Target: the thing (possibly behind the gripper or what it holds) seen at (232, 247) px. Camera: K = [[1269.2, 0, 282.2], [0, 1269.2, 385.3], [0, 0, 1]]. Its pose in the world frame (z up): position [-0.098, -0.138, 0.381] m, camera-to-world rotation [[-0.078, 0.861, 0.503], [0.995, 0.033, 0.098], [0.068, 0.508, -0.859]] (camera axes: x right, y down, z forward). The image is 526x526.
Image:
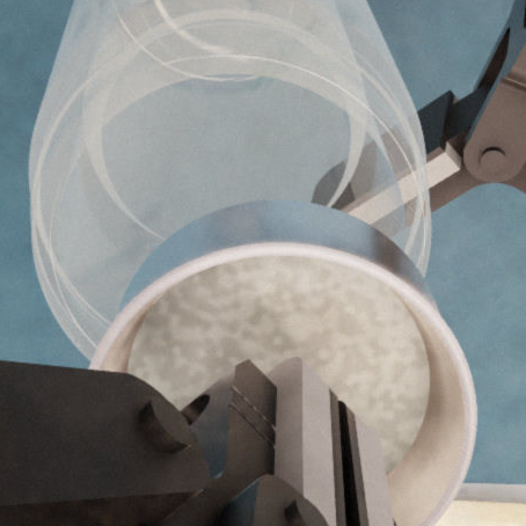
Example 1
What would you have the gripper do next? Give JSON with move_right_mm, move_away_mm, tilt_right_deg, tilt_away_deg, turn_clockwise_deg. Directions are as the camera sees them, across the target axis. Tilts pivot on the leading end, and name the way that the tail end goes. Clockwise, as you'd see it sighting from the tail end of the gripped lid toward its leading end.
{"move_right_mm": -4.9, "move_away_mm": -8.6, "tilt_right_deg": 3, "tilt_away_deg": 4, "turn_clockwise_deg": 0}
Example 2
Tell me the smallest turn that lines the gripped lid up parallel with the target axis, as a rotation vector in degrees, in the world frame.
[-4, 4, 0]
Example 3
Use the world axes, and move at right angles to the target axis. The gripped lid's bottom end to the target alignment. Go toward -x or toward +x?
-x
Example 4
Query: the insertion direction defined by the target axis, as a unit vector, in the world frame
[0.00, 0.00, -1.00]
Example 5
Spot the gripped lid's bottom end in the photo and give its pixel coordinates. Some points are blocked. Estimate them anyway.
x=278, y=358
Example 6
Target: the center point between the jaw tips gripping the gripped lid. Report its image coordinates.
x=274, y=465
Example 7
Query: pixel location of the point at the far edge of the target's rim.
x=250, y=397
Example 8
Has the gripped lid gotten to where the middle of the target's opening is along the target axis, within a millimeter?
no
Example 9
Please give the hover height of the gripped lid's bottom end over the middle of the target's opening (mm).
20.6 mm
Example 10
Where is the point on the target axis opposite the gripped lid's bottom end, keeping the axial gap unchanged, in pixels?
x=238, y=308
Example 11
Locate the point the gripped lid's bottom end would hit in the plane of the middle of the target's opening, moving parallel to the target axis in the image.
x=269, y=293
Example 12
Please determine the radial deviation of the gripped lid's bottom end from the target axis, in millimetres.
9.9 mm
